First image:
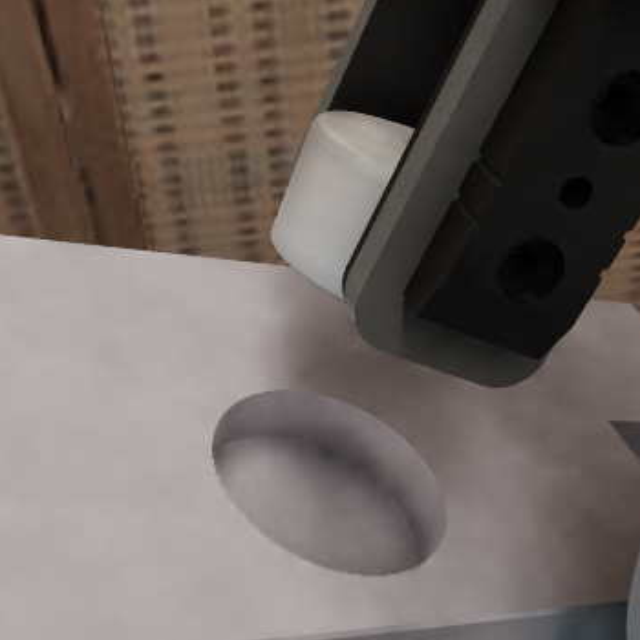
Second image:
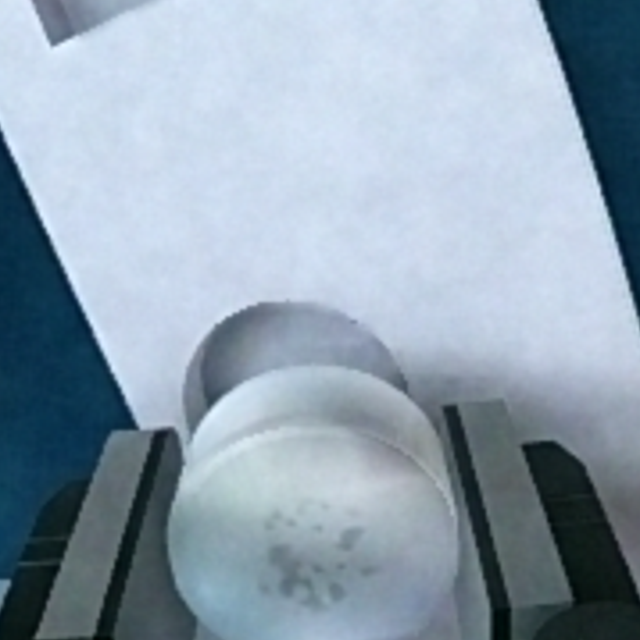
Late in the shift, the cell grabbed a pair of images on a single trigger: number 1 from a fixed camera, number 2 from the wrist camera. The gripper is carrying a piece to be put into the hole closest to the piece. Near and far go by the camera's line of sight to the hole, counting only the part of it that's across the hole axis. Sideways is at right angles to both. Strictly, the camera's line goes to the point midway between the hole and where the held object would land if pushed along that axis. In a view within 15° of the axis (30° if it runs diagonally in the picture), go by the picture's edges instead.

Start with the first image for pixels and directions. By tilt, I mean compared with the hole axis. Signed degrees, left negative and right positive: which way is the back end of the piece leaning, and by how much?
-3°
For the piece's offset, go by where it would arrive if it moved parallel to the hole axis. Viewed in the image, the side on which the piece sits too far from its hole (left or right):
Left
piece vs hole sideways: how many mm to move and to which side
5 mm, right
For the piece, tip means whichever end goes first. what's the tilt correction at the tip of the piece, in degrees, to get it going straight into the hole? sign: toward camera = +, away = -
-9°
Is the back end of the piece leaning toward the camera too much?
No
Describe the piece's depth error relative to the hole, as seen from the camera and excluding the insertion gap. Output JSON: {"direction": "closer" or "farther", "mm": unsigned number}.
{"direction": "farther", "mm": 6}
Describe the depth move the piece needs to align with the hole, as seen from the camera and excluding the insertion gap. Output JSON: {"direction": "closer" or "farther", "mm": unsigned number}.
{"direction": "closer", "mm": 6}
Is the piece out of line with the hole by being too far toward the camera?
No
